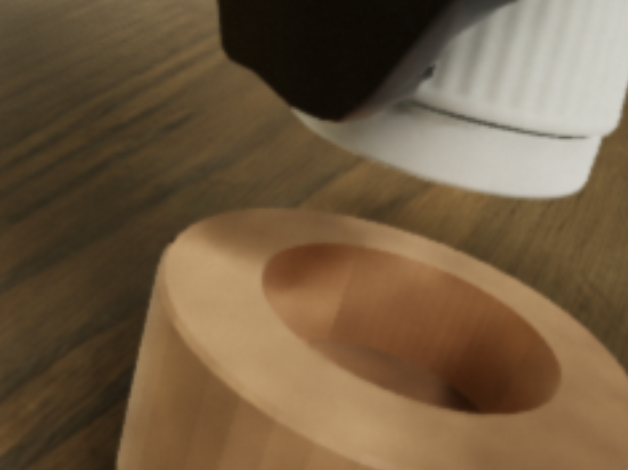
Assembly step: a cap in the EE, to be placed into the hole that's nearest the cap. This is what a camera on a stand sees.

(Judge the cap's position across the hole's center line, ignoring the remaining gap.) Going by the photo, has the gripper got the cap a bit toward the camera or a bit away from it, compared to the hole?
A bit away from the camera, 2.2 mm.

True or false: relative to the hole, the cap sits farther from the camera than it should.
True

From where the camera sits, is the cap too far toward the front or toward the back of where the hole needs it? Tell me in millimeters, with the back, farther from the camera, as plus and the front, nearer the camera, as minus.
+2.2 mm

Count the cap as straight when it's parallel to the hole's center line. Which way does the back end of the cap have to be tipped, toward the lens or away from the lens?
Away from the lens

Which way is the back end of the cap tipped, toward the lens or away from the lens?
Toward the lens

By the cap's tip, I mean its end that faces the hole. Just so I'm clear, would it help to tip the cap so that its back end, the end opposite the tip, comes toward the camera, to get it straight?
No

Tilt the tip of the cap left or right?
Left

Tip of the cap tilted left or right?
Right

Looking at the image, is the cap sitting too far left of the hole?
Yes

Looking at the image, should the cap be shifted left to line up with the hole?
No
